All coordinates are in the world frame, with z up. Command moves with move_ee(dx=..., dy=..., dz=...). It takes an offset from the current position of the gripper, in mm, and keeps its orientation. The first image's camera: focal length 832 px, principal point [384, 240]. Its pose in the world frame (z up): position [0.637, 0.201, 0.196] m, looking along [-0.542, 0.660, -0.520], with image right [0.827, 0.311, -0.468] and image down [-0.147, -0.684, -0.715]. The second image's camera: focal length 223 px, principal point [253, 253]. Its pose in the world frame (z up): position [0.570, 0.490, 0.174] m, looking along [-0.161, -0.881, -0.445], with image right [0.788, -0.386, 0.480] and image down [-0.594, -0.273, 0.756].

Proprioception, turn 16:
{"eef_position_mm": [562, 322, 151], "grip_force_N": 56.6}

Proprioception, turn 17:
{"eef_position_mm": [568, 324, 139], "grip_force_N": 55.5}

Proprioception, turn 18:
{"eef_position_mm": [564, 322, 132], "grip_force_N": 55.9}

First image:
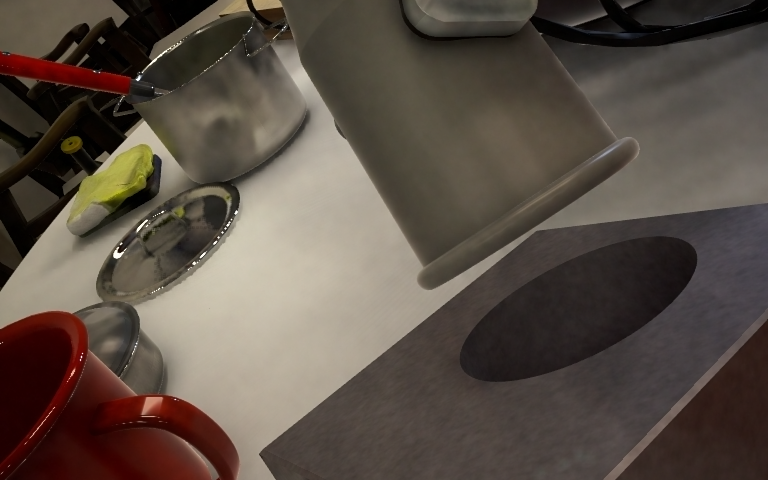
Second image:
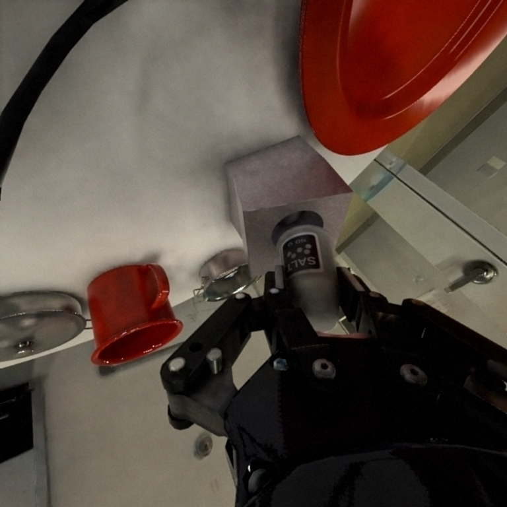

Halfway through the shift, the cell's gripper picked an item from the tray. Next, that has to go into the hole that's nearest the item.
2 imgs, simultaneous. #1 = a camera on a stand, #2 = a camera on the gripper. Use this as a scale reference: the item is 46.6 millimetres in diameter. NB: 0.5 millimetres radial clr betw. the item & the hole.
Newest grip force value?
55.9 N
